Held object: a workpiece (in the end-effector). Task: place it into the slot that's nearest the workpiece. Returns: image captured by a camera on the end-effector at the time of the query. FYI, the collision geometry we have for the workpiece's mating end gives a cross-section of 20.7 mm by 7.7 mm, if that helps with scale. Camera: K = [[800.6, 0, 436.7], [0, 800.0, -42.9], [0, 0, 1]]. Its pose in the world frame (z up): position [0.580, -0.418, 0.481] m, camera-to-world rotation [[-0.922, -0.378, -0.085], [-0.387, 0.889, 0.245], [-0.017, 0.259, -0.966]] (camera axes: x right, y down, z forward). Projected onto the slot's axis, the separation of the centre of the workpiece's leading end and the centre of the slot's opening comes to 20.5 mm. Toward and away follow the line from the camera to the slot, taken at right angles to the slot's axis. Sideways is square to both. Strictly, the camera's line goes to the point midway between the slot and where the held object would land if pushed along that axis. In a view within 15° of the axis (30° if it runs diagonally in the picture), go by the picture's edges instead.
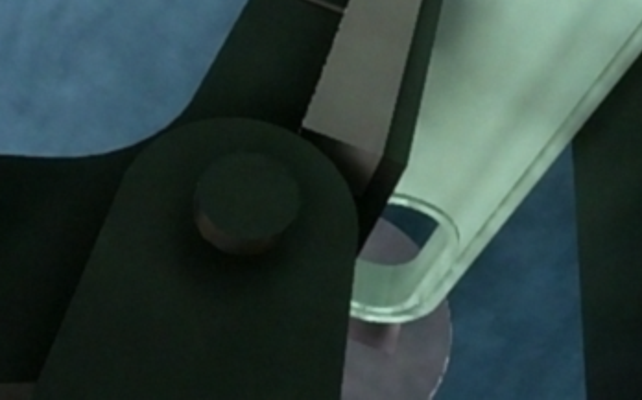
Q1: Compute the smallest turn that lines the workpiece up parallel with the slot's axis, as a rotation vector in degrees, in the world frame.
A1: [1, 0, 1]
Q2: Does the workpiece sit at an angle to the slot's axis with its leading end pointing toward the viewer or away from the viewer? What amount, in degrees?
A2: 0°
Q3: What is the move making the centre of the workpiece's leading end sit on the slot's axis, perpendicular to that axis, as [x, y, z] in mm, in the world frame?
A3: [-1.7, -3.3, -8.7]
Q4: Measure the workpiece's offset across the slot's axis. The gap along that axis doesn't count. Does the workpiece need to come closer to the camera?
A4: No.
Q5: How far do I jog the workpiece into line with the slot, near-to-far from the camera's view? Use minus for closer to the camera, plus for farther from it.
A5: +9.5 mm
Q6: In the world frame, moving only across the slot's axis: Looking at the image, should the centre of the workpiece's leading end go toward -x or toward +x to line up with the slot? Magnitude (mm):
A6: -x, 1.7 mm
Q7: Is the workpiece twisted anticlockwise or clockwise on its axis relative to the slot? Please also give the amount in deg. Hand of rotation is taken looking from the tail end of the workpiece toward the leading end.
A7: Anticlockwise, 1°
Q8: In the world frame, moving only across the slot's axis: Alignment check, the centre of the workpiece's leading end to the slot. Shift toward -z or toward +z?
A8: -z
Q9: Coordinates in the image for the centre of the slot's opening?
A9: (339, 308)
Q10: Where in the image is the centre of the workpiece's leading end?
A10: (352, 293)
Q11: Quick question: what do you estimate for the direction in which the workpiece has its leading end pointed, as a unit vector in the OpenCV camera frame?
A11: [-0.36, 0.73, 0.58]
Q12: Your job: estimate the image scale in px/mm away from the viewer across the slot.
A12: 5.5
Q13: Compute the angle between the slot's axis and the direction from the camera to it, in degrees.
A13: 31°
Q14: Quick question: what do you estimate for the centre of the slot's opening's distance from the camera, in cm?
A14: 14.9 cm
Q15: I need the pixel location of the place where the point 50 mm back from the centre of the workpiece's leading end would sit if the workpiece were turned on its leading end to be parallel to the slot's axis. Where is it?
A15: (487, 65)
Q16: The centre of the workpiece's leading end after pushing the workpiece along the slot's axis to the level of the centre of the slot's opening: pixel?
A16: (314, 357)
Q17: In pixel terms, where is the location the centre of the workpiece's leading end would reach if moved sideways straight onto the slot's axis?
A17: (376, 243)
